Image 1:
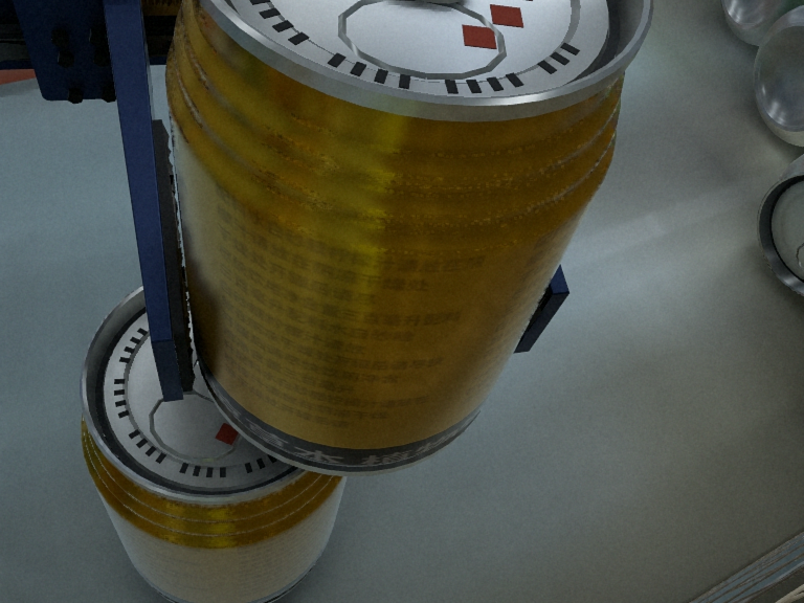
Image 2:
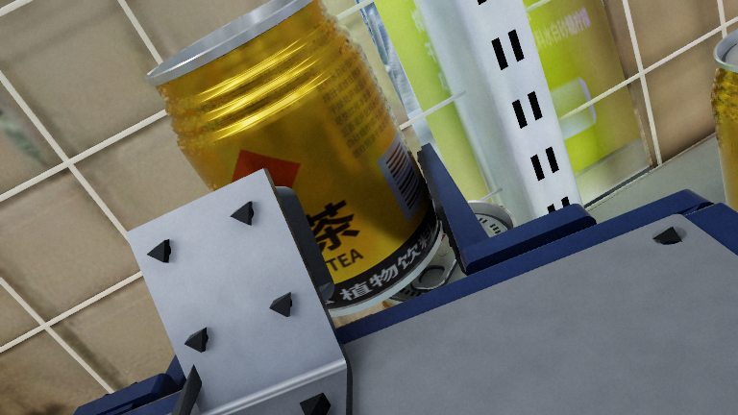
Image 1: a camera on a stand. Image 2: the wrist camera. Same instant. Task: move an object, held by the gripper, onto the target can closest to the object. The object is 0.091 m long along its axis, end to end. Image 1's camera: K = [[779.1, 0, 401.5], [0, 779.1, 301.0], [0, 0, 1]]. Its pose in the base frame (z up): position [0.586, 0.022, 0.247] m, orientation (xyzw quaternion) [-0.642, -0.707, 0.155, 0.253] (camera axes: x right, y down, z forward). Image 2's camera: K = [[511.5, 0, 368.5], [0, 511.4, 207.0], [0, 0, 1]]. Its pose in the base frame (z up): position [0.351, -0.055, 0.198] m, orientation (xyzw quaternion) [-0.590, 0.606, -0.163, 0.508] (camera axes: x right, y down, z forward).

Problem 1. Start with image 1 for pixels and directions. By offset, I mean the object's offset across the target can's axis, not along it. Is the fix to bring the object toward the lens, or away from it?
Toward the lens, 5.0 mm.
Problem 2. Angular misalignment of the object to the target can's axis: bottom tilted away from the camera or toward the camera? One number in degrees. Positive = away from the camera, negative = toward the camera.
-1.9
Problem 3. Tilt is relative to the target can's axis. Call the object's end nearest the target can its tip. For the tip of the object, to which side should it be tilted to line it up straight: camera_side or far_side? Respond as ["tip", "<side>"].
["tip", "far_side"]
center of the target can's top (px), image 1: (221, 370)
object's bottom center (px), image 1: (349, 335)
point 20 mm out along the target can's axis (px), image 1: (218, 322)
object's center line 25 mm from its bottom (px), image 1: (363, 265)
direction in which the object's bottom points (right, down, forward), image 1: [-0.16, 0.57, 0.81]
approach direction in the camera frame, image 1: [-0.16, 0.54, 0.82]
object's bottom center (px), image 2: (362, 252)
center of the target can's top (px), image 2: (439, 245)
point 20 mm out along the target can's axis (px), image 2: (419, 203)
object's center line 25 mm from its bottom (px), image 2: (332, 201)
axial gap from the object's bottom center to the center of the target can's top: 9.8 mm
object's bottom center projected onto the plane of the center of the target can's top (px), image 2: (373, 271)
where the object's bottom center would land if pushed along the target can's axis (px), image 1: (345, 357)
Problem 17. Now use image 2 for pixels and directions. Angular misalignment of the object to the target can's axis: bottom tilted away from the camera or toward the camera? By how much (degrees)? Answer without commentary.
1.7 deg away
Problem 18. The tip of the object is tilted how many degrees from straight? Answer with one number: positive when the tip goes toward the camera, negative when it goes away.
-1.7°
